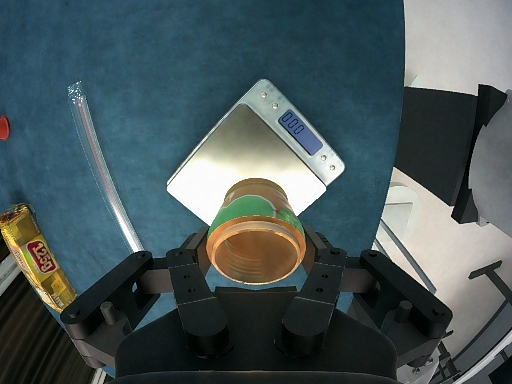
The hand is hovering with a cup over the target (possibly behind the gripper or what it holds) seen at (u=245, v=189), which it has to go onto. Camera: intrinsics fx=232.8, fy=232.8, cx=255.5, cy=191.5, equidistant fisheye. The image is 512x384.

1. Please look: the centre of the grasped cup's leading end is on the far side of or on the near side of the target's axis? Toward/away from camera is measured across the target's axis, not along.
Far side
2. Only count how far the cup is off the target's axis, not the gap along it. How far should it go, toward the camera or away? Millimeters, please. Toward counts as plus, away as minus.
+4 mm
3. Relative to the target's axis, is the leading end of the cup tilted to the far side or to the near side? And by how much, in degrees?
9.7° to the near side
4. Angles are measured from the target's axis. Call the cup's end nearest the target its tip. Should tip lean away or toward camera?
away
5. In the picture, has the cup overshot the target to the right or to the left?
It has overshot to the right.
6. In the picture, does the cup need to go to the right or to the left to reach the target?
It needs to go to the left.
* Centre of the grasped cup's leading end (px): x=255, y=205
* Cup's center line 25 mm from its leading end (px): x=256, y=228
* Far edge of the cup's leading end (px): x=254, y=229
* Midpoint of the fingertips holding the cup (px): x=256, y=240
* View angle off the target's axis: 24.1°
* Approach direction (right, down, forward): [-0.01, -0.42, 0.91]
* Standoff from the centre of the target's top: 20 mm
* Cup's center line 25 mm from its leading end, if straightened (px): x=256, y=223
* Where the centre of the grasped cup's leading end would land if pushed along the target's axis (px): x=255, y=193
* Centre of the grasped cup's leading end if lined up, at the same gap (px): x=244, y=200
